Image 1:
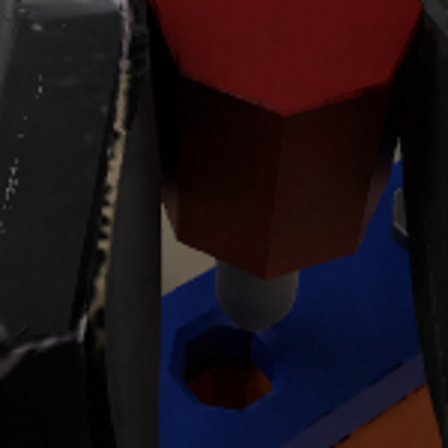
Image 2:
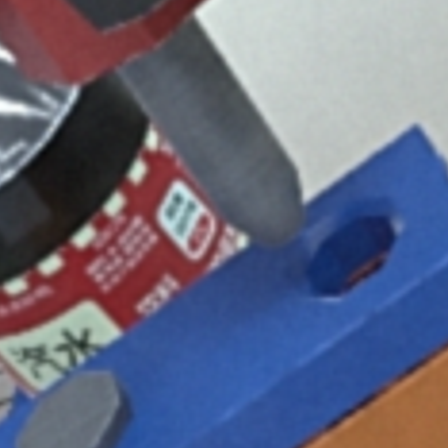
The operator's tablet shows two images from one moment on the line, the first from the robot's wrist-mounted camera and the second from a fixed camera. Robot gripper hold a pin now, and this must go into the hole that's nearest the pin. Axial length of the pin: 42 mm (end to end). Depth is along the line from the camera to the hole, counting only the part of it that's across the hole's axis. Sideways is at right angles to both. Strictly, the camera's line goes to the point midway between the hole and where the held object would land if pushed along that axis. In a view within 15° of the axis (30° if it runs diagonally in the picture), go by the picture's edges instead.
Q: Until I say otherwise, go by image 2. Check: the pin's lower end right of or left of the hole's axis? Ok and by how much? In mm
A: 2.7 mm left

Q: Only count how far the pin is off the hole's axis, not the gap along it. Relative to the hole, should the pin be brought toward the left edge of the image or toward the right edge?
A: It should be brought toward the right edge.

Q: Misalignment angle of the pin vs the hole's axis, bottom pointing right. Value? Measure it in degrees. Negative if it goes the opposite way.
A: -5.4

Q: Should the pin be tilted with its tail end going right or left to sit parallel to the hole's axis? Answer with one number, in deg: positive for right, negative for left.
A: -5.4

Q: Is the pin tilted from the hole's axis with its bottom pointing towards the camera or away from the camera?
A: Towards

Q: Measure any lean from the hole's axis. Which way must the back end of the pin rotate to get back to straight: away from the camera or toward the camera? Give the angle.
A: Toward the camera, 5.2°

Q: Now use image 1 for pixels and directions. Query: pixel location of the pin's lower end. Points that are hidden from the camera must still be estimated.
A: (252, 311)

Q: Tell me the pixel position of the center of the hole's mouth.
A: (228, 359)

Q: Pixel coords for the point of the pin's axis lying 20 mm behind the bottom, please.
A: (266, 184)

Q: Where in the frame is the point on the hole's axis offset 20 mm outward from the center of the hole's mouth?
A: (238, 213)

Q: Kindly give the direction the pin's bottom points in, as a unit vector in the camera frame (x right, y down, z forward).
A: [-0.01, 0.70, 0.72]

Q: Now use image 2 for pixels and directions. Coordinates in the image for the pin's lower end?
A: (285, 232)

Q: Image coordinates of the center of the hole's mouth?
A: (344, 248)

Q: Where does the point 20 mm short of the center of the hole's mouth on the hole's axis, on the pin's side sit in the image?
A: (197, 71)

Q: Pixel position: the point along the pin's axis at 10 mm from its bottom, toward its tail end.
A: (217, 133)

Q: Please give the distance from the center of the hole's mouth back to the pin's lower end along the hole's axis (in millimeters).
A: 4.6

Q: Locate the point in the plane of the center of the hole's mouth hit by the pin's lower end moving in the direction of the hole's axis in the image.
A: (317, 270)

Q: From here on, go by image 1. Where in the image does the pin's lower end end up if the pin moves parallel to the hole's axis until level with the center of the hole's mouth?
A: (250, 342)
